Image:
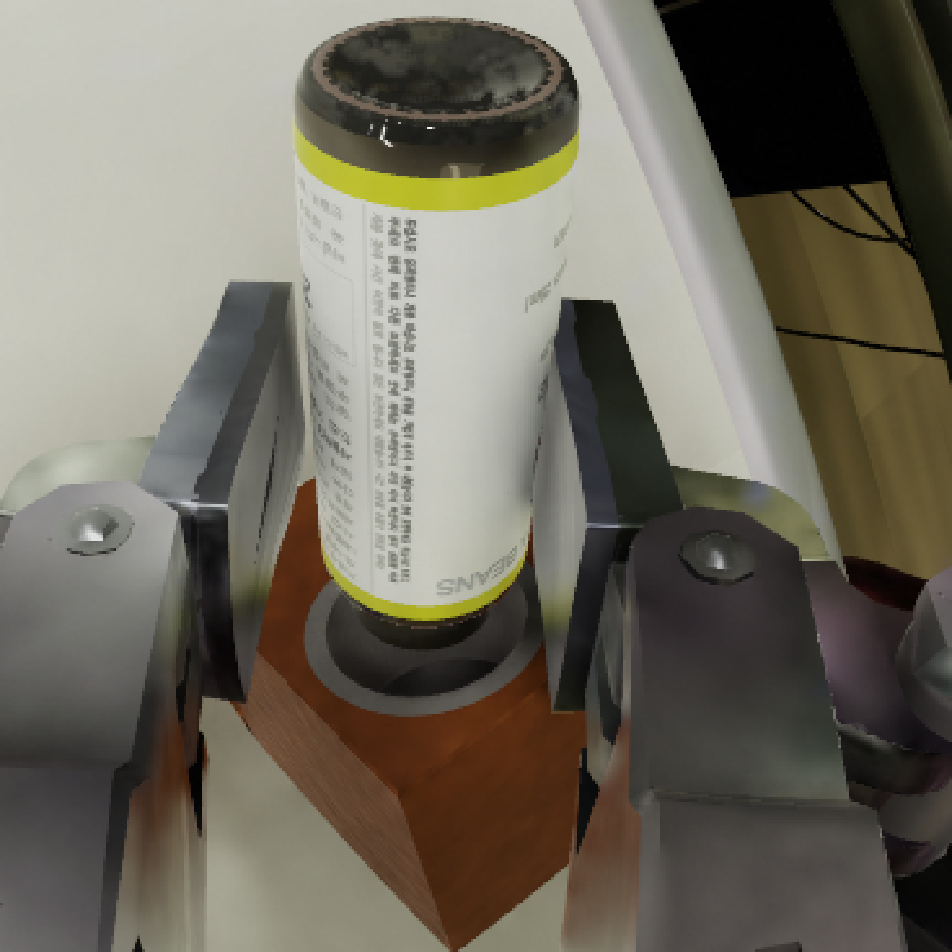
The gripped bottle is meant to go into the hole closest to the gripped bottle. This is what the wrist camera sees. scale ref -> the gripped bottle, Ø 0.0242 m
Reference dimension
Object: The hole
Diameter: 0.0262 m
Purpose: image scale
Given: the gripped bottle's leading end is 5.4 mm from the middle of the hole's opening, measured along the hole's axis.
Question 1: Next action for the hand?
Swing the gripped bottle's back end 9 degrees left and 10 degrees to the far side, pivoting on its leading end. Then push it straight in.
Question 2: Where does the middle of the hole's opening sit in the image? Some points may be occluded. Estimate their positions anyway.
(425, 618)
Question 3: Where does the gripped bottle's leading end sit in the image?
(421, 590)
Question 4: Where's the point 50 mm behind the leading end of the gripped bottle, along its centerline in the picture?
(432, 263)
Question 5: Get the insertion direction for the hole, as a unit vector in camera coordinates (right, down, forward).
[0.19, 0.88, 0.44]
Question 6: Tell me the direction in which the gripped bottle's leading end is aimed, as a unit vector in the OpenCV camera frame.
[0.01, 0.82, 0.57]
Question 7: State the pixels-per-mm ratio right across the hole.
7.8
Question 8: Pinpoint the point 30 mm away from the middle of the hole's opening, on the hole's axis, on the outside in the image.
(382, 436)
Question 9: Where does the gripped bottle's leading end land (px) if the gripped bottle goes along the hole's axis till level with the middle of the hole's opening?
(428, 619)
